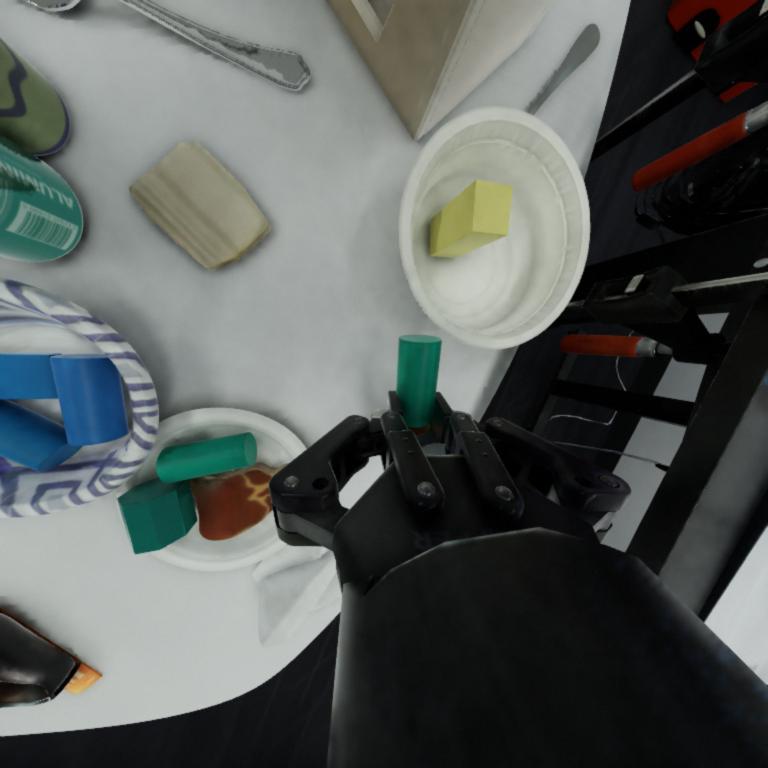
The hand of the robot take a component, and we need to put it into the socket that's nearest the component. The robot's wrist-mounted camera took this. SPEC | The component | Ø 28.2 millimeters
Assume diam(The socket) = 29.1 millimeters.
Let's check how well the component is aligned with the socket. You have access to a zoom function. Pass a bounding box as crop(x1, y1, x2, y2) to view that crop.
crop(330, 290, 480, 440)
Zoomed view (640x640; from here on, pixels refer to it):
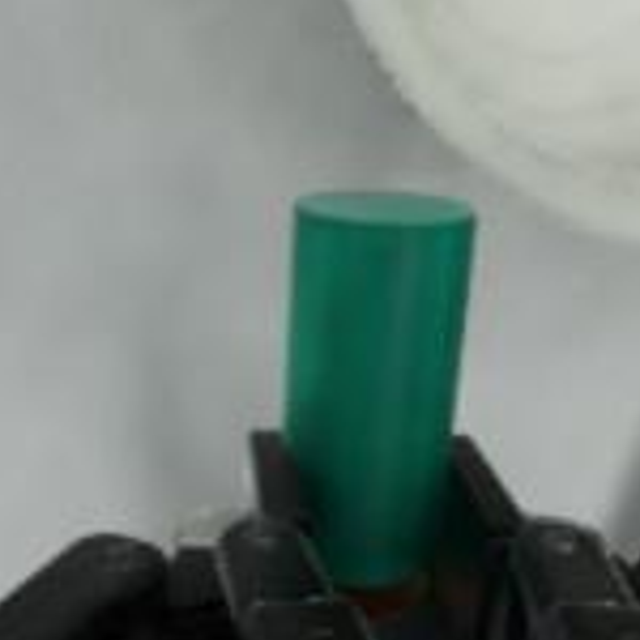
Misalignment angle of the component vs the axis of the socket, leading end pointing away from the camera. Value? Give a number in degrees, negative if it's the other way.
-6
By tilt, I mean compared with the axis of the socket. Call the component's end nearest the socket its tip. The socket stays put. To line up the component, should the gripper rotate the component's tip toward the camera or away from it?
Rotate the tip 6° away from the camera.
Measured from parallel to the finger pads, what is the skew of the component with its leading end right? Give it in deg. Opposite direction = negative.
+1
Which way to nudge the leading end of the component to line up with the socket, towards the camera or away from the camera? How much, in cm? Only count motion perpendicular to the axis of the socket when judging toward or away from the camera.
away, 0.02 cm
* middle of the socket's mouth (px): (344, 566)
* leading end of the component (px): (356, 544)
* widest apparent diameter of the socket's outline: 164 px
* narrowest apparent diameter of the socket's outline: 99 px
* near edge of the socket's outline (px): (341, 619)
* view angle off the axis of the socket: 53°
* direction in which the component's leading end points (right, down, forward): [-0.02, 0.93, 0.37]
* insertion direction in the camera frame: [0.01, 0.89, 0.46]
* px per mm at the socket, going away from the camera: 3.4
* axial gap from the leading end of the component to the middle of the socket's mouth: 0.51 cm
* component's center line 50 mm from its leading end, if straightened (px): (371, 274)
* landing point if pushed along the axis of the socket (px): (355, 567)
